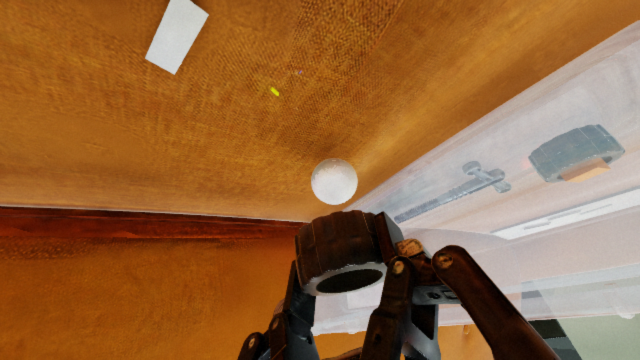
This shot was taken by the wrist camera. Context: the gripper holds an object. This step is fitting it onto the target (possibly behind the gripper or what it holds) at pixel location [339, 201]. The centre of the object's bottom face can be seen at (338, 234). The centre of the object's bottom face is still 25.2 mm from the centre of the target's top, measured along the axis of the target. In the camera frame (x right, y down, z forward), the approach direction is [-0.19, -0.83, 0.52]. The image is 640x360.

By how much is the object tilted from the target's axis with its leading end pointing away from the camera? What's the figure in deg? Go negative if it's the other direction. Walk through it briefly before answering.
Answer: If it were straight, the object would be seen about 73° from end-on
It's seen about 64° from end-on
Its rear end leans 73 - 64 = 9° towards the camera, so its leading end points away from the camera
=> +9

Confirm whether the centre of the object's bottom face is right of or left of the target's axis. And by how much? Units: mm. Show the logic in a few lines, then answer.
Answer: Leading end at (338, 234), target at (339, 201)
Gap along the axis ≈ 25.2 mm
Pushed straight on, it lands at (330, 201)
Its miss has a component of 8.8 px left
Scale that way ≈ 1.34 px/mm
Offset = 8.8 / 1.34 = 6.6 mm
=> 6.6 mm left
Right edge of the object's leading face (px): (382, 223)
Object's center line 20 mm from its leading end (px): (345, 263)
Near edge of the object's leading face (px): (331, 211)
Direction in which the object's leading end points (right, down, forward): [-0.16, -0.75, 0.64]
